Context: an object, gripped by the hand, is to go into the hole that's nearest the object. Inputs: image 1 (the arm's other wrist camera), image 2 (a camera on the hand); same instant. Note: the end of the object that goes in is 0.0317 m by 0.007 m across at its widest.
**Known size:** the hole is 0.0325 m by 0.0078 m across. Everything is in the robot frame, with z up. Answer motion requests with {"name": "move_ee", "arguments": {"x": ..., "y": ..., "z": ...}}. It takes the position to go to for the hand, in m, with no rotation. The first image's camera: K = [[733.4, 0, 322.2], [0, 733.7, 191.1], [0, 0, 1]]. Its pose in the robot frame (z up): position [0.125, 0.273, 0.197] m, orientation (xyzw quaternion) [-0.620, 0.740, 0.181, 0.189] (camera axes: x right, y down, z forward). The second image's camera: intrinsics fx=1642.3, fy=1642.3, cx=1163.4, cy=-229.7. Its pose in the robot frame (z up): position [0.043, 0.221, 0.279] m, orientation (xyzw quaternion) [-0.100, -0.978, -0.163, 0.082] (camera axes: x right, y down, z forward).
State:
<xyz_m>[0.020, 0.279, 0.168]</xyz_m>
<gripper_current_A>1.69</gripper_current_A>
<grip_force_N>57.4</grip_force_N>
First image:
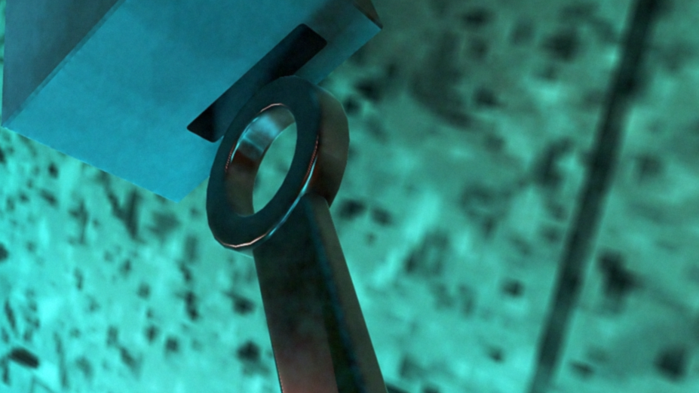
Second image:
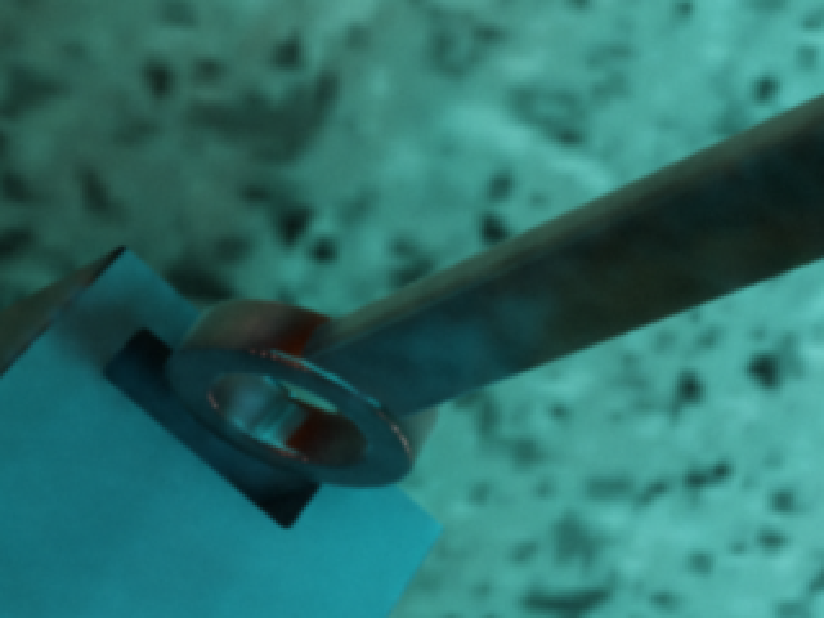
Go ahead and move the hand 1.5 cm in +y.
{"name": "move_ee", "arguments": {"x": 0.020, "y": 0.294, "z": 0.168}}
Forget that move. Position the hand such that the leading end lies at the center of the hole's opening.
{"name": "move_ee", "arguments": {"x": 0.025, "y": 0.281, "z": 0.165}}
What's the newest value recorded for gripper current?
1.69 A
